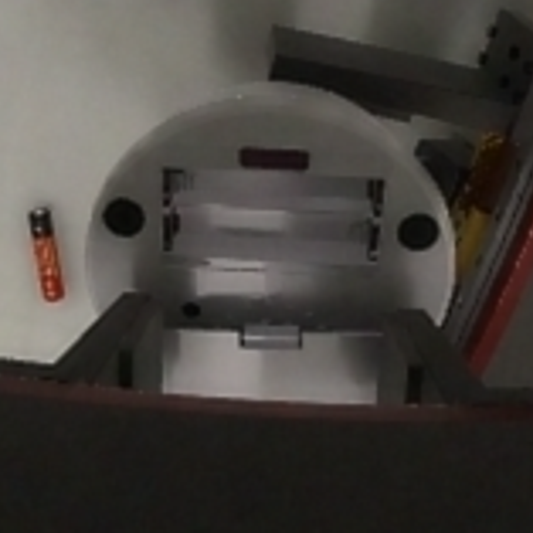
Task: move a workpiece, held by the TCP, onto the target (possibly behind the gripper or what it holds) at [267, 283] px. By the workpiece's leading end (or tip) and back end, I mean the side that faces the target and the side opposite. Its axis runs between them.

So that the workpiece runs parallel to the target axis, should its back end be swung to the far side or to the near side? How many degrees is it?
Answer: Unclear from this view: probably between 12.0° to the near side and 15.0° to the far side. I'd look again from closer, or from another side.
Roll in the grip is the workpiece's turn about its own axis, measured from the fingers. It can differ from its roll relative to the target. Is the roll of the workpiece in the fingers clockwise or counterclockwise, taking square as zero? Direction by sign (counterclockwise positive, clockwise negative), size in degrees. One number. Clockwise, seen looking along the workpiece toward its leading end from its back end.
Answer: 2.5
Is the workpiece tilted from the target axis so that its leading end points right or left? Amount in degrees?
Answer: 0.4° right
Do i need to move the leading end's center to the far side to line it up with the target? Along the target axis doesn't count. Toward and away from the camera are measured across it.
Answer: no
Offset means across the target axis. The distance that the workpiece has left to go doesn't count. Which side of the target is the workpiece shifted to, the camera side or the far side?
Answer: The far side, 9 mm.
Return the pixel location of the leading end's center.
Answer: (271, 328)
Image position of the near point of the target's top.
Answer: (279, 104)
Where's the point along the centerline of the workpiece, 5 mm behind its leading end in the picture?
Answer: (271, 339)
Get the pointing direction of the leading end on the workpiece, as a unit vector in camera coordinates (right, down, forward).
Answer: [0.02, -0.31, 0.95]
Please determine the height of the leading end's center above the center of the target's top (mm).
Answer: 5
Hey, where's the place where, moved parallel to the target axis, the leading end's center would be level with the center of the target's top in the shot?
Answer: (272, 316)
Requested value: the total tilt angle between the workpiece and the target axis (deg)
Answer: 6.0
